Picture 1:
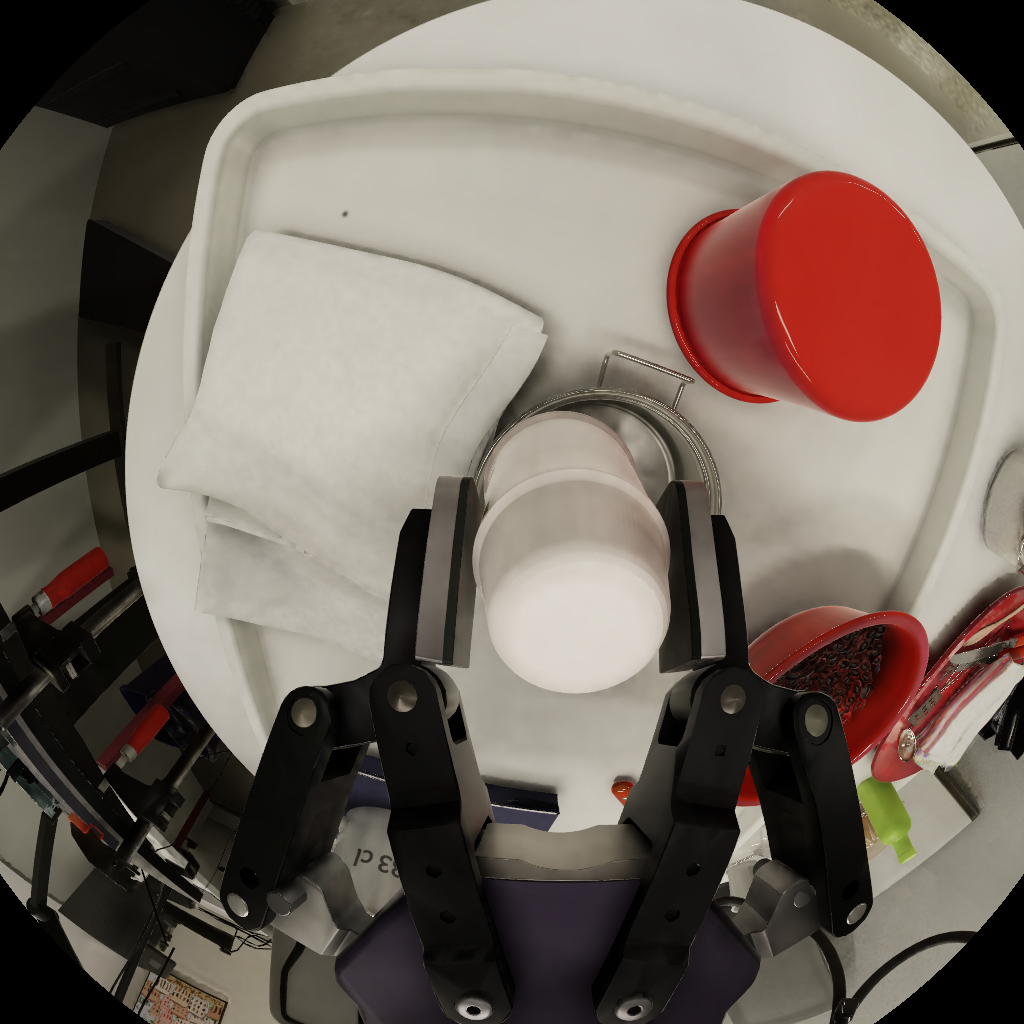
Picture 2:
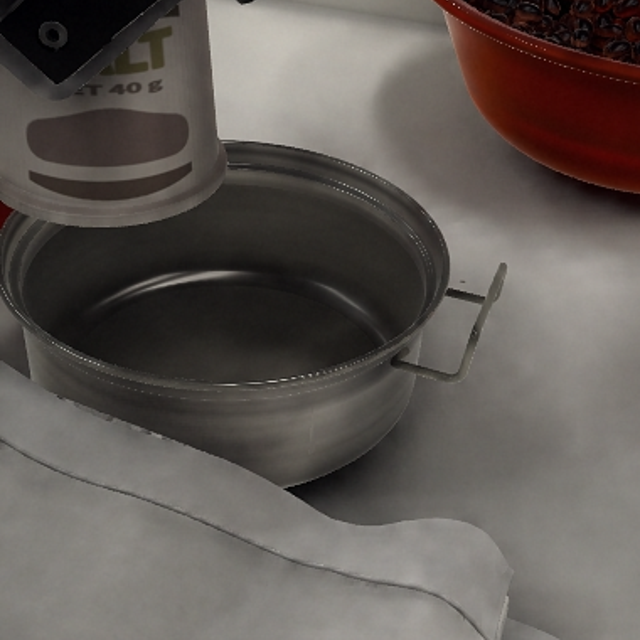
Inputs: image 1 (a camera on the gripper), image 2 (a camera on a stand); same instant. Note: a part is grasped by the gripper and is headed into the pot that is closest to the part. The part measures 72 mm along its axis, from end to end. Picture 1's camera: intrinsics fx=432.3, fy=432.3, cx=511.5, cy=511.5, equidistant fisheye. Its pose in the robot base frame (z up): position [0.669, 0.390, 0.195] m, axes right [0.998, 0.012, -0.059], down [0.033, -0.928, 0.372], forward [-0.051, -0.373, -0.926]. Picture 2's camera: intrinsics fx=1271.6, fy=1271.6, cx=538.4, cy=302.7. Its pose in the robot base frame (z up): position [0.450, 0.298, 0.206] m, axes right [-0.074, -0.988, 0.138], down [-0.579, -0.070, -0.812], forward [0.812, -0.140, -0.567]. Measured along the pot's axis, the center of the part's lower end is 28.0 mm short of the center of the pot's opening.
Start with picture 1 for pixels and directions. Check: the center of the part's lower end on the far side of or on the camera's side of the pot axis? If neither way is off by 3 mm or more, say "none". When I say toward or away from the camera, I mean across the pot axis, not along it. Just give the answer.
camera's side
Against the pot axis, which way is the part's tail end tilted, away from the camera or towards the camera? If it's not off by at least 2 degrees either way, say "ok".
ok
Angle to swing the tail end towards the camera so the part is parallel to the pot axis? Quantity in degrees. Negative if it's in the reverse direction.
-1
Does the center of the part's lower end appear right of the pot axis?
no
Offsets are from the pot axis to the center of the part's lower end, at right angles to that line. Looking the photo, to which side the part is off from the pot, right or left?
Left
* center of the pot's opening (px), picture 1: [600, 520]
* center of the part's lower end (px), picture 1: [561, 487]
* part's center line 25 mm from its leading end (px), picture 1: [566, 519]
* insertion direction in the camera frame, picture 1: [0.06, -0.37, 0.93]
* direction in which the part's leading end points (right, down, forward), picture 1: [0.06, -0.36, 0.93]
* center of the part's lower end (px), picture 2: [108, 166]
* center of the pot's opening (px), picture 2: [230, 246]
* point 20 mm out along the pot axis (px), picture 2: [230, 168]
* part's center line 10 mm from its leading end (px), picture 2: [105, 122]
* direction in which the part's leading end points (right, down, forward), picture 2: [-0.13, 0.81, 0.57]
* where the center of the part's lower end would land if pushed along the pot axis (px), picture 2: [115, 282]
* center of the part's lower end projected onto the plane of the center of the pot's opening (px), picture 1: [557, 462]
